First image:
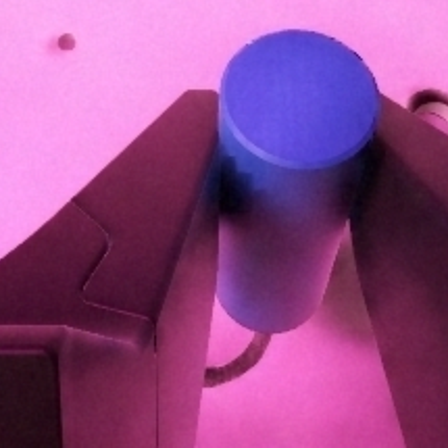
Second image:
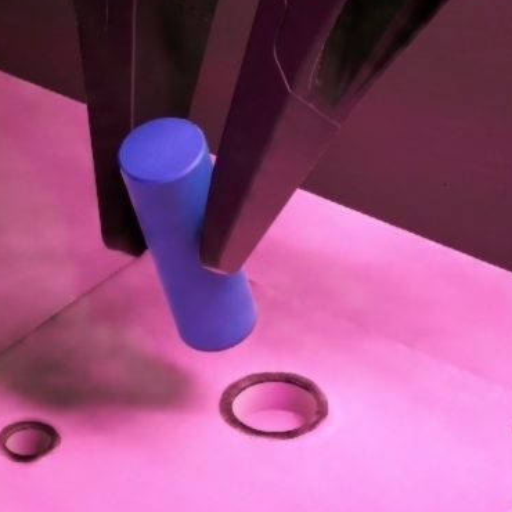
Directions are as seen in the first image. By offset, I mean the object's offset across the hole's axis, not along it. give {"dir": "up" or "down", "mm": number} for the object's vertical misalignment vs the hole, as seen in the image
{"dir": "up", "mm": 4.4}
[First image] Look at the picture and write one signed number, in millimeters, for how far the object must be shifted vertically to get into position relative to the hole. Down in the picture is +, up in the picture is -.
+4.4 mm
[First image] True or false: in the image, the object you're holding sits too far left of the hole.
False
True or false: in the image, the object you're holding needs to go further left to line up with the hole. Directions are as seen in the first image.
True
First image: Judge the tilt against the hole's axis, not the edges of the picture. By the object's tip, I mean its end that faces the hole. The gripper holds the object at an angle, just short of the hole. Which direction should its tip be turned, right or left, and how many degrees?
Right, 4 degrees
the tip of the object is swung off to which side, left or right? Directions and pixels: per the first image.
left
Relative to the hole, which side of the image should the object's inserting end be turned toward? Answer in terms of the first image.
Right
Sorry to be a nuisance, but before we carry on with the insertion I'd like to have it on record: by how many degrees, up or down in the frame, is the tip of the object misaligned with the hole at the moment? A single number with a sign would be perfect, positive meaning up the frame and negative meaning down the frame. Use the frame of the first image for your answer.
-18°
